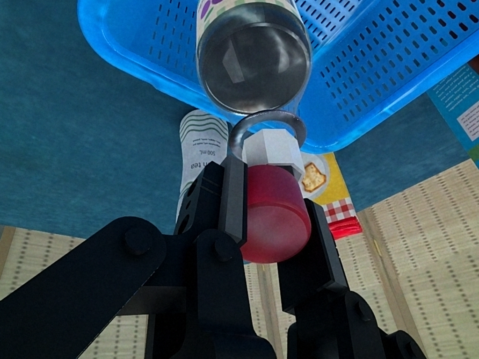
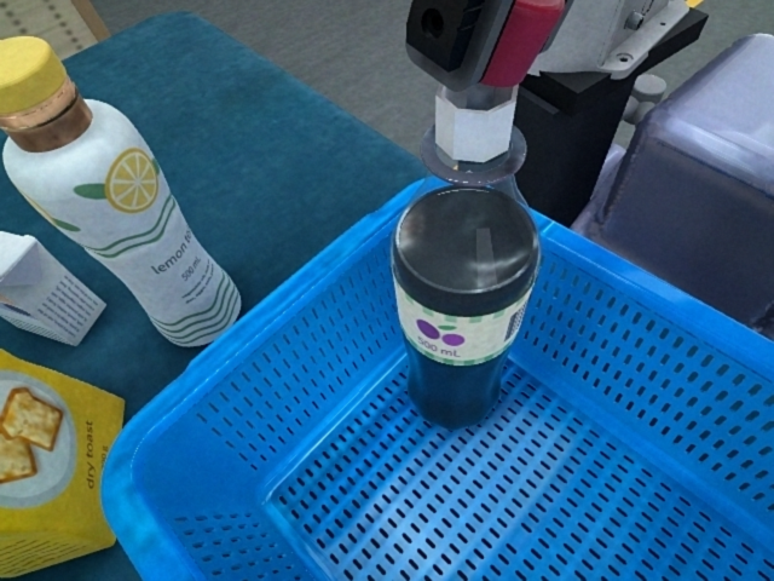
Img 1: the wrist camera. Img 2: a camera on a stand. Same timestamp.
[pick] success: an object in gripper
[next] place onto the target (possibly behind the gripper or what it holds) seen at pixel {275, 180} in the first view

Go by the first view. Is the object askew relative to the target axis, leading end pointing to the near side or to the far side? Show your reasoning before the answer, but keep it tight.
If it were straight, the object would be seen about 60° from end-on
It's seen about 38° from end-on
Its tail end leans 60 - 38 = 22° to the near side, so its leading end points to the far side
Answer: Far side
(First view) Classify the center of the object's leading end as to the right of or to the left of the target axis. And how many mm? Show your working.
Leading end at [262, 197], target at [275, 180]
Gap along the axis ≈ 6.9 mm
Pushed straight on, it lands at [259, 182]
Its miss has a component of 15.2 px left
Scale that way ≈ 2.52 px/mm
Offset = 15.2 / 2.52 = 6.0 mm
Answer: 6.0 mm left
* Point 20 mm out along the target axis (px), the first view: [283, 226]
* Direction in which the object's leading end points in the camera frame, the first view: [-0.01, -0.56, 0.83]
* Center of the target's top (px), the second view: [477, 87]
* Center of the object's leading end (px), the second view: [478, 53]
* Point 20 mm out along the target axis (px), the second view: [483, 17]
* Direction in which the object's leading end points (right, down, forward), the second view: [-0.29, 0.53, 0.80]
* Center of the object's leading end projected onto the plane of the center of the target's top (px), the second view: [476, 75]
